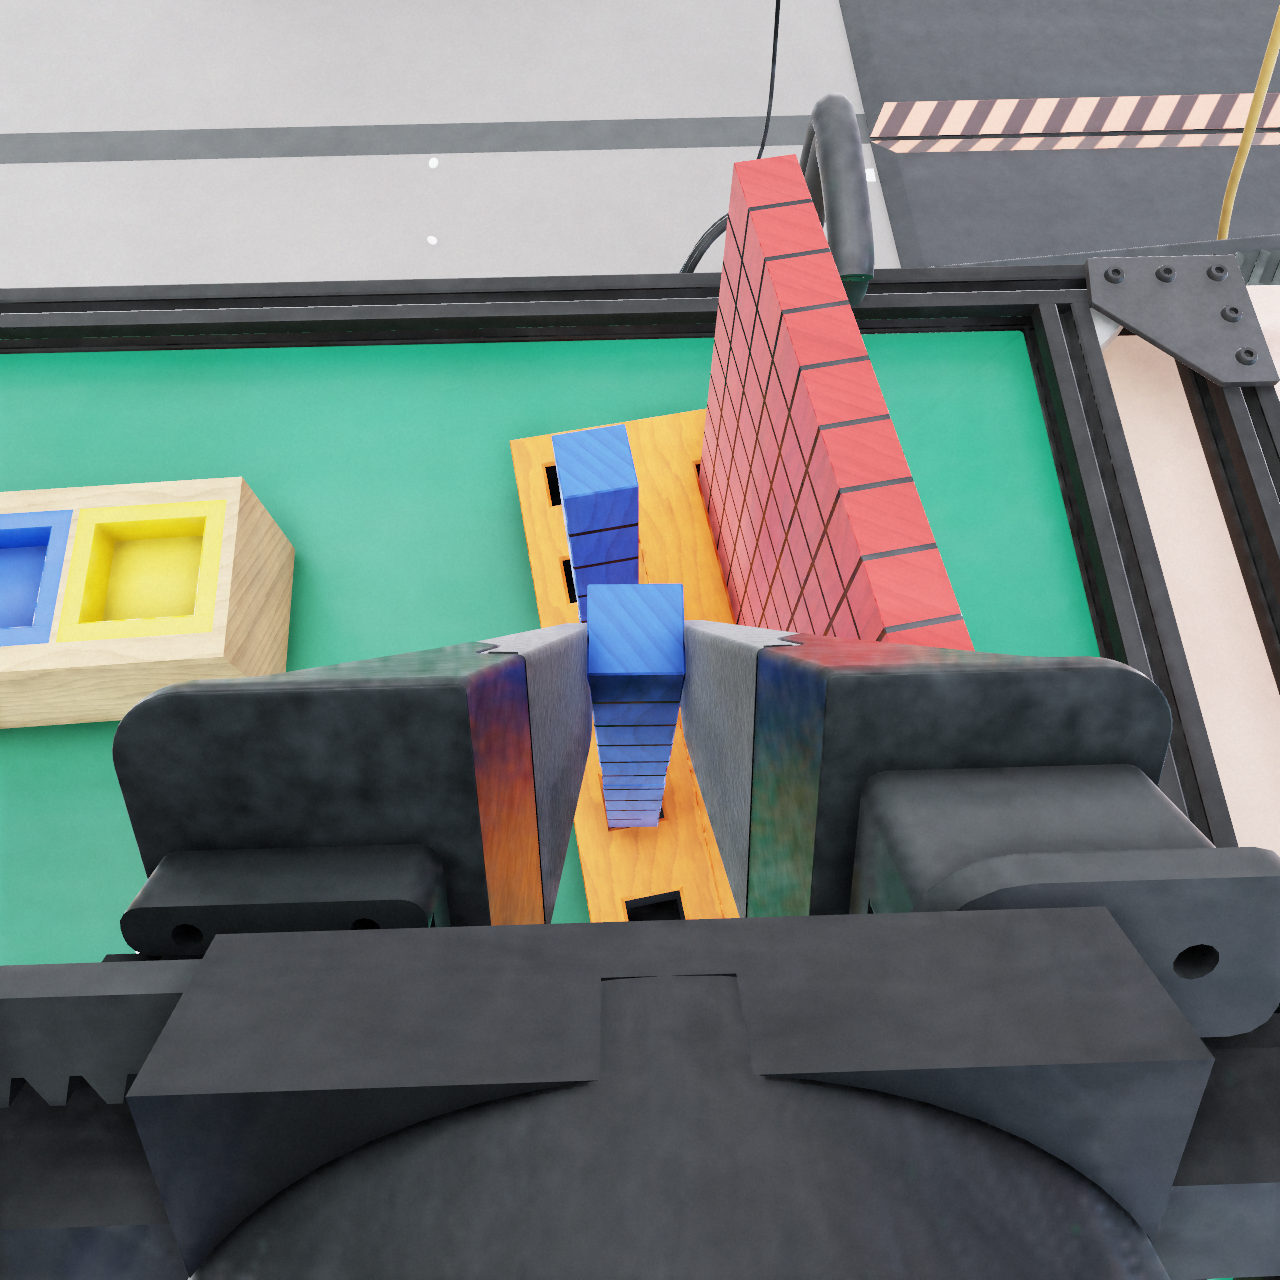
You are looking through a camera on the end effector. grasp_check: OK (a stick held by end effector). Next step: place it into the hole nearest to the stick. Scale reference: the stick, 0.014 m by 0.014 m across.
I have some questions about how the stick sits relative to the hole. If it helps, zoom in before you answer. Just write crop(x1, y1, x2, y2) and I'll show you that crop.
crop(570, 690, 730, 850)
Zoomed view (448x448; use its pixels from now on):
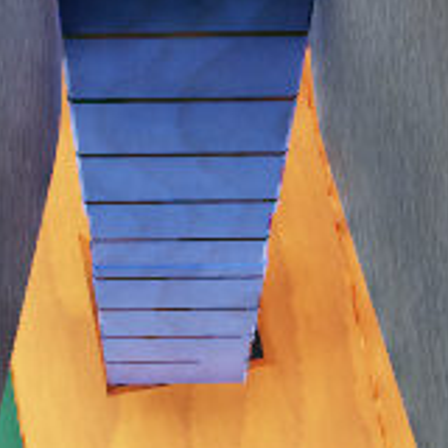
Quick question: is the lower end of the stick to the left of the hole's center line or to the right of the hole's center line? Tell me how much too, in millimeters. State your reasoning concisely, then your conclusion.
Leading end at (176, 315), hole at (176, 296)
Gap along the axis ≈ 0.9 mm
Pushed straight in, it lands at (176, 317)
Its miss has a component of 0.1 px to the right
Scale that way ≈ 9.72 px/mm
Offset = 0.1 / 9.72 = 0.0 mm
So: 0.0 mm
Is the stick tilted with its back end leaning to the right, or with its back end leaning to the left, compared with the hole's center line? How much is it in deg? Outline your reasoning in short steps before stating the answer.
Leading end at (176, 315)
50 mm back along its center line: (177, 208)
If it were straight, that would be at (172, 185)
The difference has a component of 5.8 px to the right
At about 11.87 px/mm, that's 5.8 / 11.87 = 0.5 mm
Its back end leans asin(0.5 / 50) = 1° that way, so its leading end points to the left
So: Right, 1°
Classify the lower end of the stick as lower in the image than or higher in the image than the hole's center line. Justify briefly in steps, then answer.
Leading end at (176, 315), hole at (176, 296)
Gap along the axis ≈ 0.9 mm
Pushed straight in, it lands at (176, 317)
Its miss has a component of 20.1 px toward the bottom of the picture
Scale that way ≈ 9.63 px/mm
Offset = 20.1 / 9.63 = 2.1 mm
So: Lower
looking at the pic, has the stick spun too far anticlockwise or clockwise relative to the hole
clockwise
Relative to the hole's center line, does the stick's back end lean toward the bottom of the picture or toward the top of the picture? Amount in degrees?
Down, 2°
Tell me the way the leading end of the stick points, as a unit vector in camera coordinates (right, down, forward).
[-0.01, 0.35, 0.94]
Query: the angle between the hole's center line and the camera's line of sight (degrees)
13°
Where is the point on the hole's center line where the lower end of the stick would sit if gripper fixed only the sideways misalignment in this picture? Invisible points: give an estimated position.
(176, 295)
